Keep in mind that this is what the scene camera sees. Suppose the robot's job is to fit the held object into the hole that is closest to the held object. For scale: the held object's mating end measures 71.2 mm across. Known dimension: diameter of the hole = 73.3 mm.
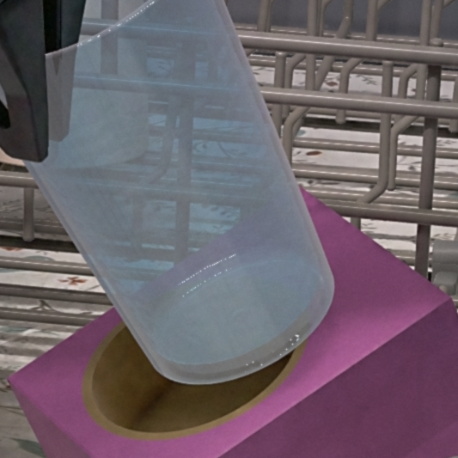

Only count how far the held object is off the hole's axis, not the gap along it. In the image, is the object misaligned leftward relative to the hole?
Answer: No
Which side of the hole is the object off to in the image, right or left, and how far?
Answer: Right, 19 mm
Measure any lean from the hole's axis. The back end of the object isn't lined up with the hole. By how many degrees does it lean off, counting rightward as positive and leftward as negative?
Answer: -2°
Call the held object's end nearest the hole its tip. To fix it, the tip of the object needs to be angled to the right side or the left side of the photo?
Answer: It needs to be angled to the left side.
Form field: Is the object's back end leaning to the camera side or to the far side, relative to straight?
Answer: The back end leans 4° to the far side.
